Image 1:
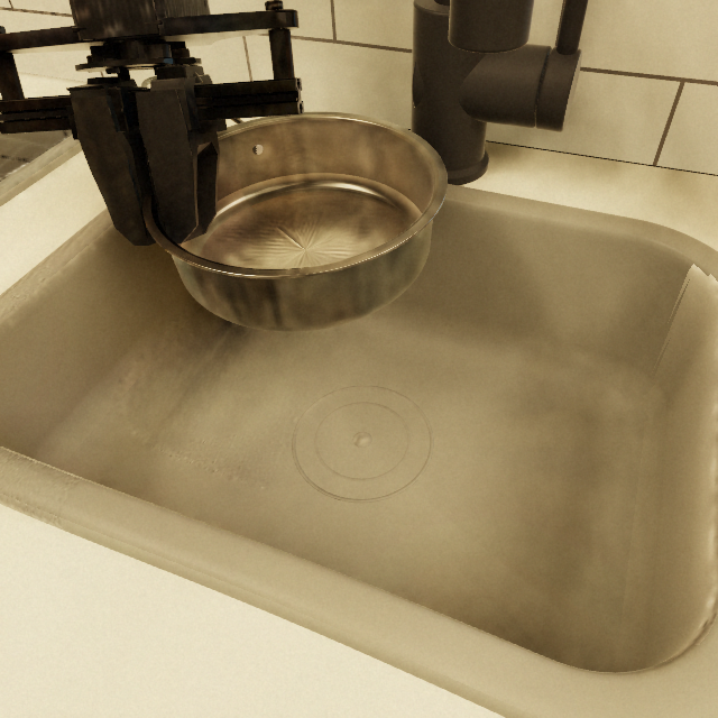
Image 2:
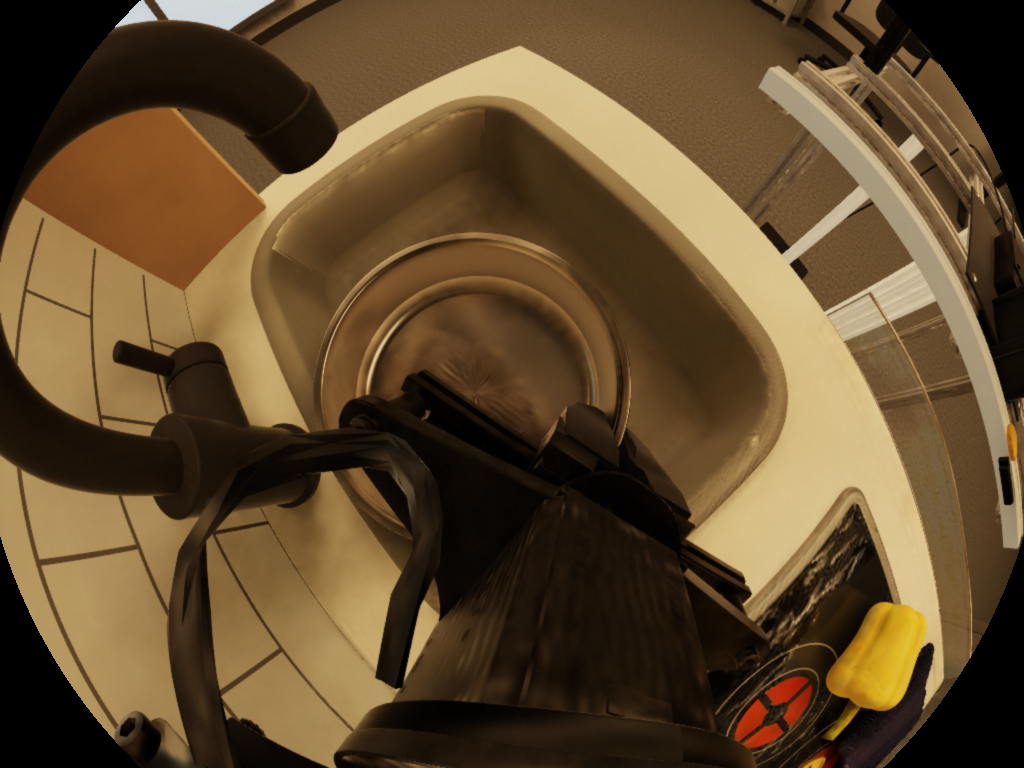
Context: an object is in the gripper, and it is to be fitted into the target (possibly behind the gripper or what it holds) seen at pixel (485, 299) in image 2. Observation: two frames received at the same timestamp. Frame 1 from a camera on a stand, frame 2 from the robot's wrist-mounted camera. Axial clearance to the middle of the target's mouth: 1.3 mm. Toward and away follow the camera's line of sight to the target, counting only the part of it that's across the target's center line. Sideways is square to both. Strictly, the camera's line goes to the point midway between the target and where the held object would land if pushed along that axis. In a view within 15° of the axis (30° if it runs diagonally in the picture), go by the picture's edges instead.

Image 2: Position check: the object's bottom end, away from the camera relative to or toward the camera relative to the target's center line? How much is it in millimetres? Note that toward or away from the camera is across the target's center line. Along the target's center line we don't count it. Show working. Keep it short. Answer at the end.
Image 2: leading end at (474, 393), target at (485, 299)
Image 1: leading end at (306, 252), target at (348, 317)
Let g be the gap along the axis, d the offset away from image 2's camera, and s the offset to the right in image 2
s ≈ -18.8 mm
In image 2 it looks -31.5 mm out along the axis: 0.41 g + 0.9 d + 0.14 s = -31.5
In image 1 it looks 24.7 mm out along the axis: 0.74 g - 0.42 d - 0.53 s = 24.7
Solving: g = 1.4 mm, d = -32.7 mm
So: 32.7 mm toward
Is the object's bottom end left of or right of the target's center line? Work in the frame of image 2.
left
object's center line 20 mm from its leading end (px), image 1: (298, 204)
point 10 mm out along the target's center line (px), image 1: (347, 293)
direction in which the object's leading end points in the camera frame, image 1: [0.06, 0.68, 0.73]
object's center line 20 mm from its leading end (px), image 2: (466, 384)
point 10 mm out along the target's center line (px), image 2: (482, 288)
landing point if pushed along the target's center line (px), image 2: (475, 394)
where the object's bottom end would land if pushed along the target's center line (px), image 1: (306, 255)
